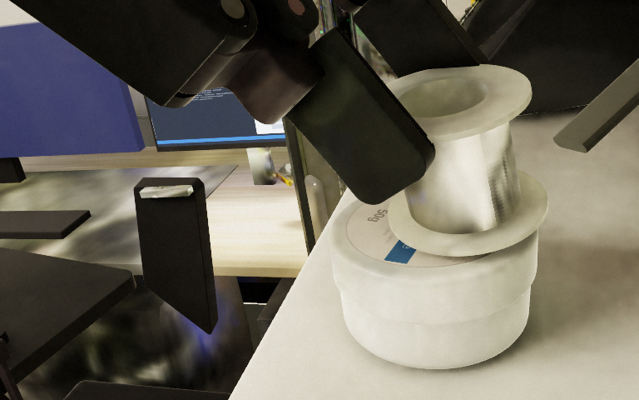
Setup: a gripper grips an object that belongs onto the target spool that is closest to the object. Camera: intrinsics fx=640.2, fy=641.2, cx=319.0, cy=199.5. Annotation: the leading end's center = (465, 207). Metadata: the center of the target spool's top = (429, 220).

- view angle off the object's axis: 58 degrees
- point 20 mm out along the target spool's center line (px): (423, 153)
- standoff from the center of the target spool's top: 4.0 mm
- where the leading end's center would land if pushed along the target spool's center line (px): (466, 220)
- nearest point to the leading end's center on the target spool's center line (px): (428, 207)
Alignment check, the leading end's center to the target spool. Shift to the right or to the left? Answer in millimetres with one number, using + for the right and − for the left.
-9.8
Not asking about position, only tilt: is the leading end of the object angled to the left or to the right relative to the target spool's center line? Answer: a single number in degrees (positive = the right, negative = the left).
5
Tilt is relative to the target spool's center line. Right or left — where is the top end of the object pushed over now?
It is pushed over to the left.
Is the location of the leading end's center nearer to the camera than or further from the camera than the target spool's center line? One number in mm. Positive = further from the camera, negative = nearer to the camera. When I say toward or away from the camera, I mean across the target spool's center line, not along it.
-1.8
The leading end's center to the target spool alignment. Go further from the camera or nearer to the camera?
further
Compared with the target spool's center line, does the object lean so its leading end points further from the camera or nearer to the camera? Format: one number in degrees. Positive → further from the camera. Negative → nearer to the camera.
5
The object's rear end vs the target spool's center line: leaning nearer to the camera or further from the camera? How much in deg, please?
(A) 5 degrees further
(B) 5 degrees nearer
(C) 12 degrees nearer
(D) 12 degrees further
B
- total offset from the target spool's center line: 9.9 mm
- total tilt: 7 degrees
